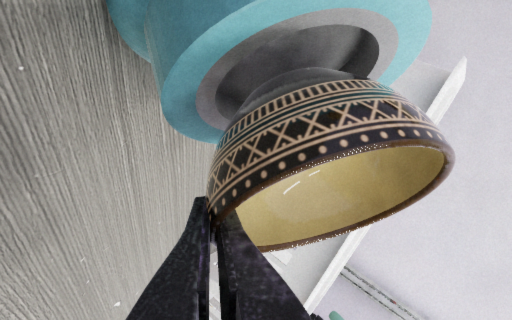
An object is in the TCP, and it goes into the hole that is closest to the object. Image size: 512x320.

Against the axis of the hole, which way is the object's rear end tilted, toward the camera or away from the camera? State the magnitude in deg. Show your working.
If it were straight, the object would be seen about 64° from end-on
It's seen about 58° from end-on
Its rear end leans 64 - 58 = 6° toward the camera, so its leading end points away from the camera
So: 6° toward
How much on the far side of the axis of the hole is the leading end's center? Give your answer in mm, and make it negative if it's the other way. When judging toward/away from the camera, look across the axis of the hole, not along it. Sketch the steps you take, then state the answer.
Leading end at [292, 101], hole at [297, 83]
Gap along the axis ≈ 3.4 mm
Pushed straight in, it lands at [290, 96]
Its miss has a component of 9.6 px away from the camera
Scale that way ≈ 0.92 px/mm
Offset = 9.6 / 0.92 = 10.4 mm
So: 10.4
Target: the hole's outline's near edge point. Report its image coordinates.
[281, 36]
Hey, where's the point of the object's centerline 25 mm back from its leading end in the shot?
[307, 142]
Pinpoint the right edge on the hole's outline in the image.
[379, 51]
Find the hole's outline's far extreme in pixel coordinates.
[308, 115]
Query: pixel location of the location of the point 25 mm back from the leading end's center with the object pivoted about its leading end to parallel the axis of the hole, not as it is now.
[307, 144]
